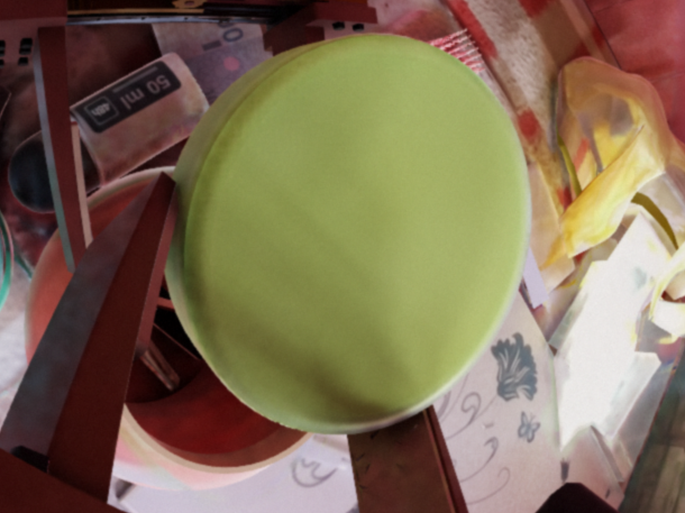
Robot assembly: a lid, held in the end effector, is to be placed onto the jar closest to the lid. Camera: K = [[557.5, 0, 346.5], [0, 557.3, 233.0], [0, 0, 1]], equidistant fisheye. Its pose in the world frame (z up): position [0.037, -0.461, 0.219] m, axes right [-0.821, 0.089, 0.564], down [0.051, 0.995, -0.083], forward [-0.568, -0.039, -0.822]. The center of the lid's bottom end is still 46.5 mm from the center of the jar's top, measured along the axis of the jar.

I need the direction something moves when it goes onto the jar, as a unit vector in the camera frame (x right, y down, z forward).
[-0.56, 0.08, 0.82]
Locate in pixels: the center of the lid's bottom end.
(351, 232)
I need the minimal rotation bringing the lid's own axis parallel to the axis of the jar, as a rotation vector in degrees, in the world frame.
[15, -5, 0]
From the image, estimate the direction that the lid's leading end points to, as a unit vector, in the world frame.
[-0.08, -0.26, -0.96]
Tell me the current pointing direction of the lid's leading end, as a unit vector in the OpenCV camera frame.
[-0.50, -0.19, 0.85]
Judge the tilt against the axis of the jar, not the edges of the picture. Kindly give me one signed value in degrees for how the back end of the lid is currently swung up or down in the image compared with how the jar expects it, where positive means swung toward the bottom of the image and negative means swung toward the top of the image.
+16°
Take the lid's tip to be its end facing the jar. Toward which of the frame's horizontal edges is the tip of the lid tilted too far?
Toward the top edge
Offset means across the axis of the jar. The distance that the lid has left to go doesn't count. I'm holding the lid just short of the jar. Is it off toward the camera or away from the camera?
It's off away from the camera.
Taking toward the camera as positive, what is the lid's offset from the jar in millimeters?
-6.3 mm
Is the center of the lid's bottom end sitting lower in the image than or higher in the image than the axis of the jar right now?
Higher
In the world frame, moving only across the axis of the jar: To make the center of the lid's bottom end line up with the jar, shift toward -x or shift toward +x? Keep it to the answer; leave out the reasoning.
+x
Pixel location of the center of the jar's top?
(238, 343)
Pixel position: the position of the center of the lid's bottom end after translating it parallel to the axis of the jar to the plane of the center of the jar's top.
(261, 246)
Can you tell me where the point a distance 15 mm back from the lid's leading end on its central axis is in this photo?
(389, 246)
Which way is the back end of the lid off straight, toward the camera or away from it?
Toward the camera, by 3°.
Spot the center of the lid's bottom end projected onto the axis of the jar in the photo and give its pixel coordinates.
(324, 362)
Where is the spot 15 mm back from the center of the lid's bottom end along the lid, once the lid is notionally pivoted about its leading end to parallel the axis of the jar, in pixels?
(394, 226)
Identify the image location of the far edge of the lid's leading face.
(485, 246)
